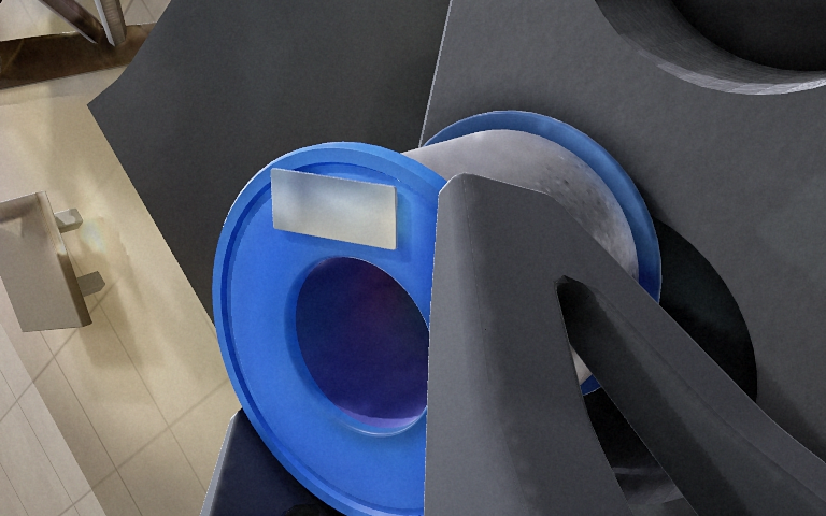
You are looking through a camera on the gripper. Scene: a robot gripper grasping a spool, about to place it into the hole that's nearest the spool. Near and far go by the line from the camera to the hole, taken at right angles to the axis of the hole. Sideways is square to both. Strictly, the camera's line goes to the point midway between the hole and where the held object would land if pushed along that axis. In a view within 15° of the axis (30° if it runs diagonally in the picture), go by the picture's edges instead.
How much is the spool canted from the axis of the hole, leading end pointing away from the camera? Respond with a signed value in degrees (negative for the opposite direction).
4
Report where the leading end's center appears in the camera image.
(515, 259)
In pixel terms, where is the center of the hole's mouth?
(587, 354)
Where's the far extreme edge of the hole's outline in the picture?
(484, 414)
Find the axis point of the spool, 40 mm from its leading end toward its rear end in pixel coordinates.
(362, 344)
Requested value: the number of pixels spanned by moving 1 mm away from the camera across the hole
5.2
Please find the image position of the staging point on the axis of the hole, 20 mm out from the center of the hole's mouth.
(522, 406)
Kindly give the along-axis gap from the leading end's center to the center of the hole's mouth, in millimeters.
3.0 mm
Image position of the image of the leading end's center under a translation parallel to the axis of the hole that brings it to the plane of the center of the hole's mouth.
(525, 254)
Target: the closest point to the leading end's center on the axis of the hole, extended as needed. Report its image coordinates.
(578, 361)
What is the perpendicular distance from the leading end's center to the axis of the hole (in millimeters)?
18.7 mm
